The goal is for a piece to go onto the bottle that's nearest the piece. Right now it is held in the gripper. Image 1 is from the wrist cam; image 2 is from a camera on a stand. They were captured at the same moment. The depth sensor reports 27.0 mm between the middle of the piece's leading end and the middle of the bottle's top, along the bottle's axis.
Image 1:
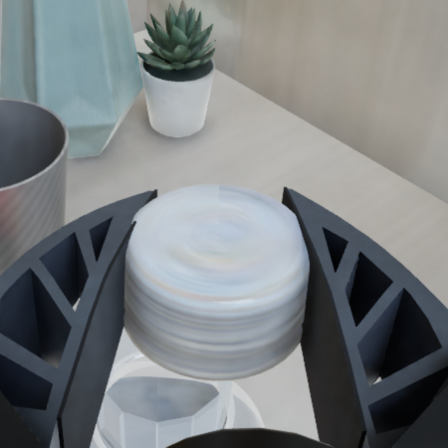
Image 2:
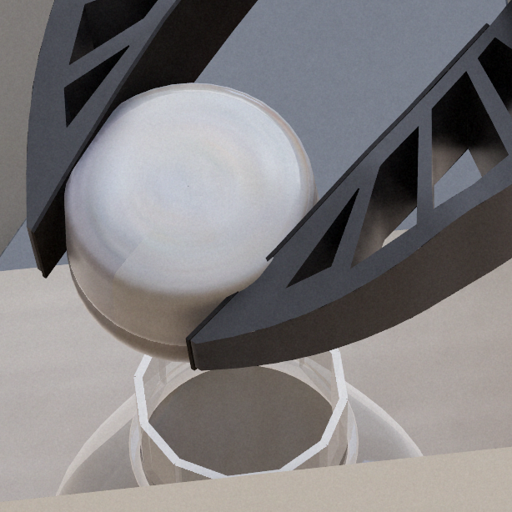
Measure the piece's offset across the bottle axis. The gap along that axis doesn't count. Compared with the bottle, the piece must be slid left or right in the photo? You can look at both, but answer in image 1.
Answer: Left

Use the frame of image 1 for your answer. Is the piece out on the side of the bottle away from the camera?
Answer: No

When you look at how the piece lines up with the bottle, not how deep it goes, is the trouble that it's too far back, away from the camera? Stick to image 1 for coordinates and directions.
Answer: No

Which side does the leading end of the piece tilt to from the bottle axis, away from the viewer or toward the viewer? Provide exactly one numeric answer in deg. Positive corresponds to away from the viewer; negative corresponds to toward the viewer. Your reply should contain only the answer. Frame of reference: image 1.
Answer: -4

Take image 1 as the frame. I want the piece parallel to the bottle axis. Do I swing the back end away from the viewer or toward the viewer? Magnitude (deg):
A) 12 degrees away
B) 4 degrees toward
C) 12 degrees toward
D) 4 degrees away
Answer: B
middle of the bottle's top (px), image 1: (162, 363)
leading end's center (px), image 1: (213, 307)
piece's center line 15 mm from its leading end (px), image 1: (217, 255)
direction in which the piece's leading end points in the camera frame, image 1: [-0.04, 0.83, 0.55]
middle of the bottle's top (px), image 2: (241, 387)
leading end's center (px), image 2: (197, 249)
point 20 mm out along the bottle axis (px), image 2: (239, 327)
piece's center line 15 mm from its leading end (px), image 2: (190, 204)
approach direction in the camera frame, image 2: [0.02, 0.53, 0.85]
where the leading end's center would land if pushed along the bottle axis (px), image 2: (201, 332)
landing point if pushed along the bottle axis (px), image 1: (208, 380)
